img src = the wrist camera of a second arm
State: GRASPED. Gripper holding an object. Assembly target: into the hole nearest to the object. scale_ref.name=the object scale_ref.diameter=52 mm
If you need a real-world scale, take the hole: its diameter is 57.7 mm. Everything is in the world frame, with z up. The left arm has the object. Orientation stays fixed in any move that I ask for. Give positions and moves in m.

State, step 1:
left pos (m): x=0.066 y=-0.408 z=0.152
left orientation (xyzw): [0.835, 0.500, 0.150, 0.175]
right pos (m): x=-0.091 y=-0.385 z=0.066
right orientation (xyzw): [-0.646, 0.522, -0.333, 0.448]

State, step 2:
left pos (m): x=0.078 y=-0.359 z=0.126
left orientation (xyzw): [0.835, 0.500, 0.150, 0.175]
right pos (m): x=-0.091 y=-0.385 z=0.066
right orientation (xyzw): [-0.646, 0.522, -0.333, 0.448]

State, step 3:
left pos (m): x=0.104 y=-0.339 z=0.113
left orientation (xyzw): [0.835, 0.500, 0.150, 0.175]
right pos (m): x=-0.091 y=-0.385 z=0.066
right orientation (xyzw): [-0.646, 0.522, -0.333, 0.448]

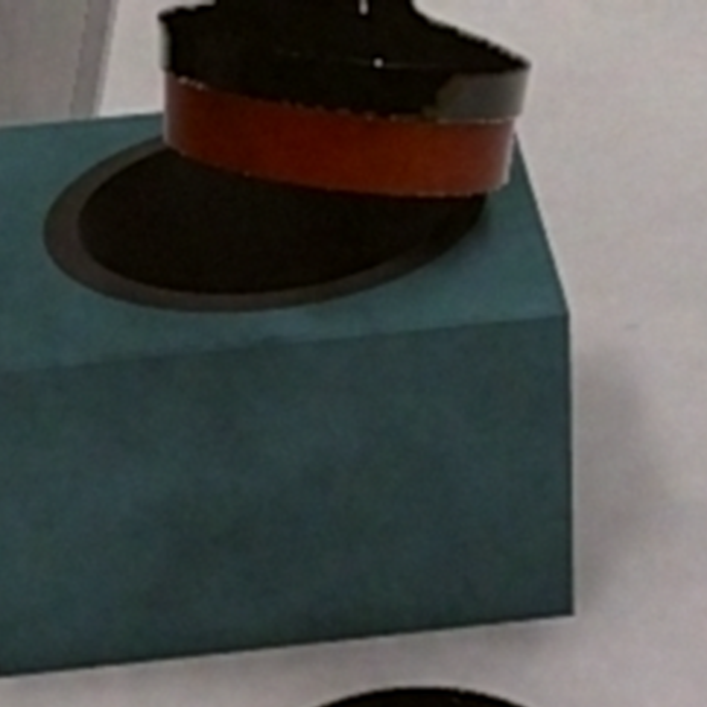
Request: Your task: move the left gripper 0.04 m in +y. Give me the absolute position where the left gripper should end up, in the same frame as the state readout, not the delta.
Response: x=0.104 y=-0.299 z=0.113
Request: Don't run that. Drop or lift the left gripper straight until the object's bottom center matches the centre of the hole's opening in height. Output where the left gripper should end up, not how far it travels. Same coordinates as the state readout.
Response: x=0.104 y=-0.339 z=0.103
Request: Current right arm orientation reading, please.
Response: [-0.646, 0.522, -0.333, 0.448]
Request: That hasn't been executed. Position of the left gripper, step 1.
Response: x=0.066 y=-0.408 z=0.152
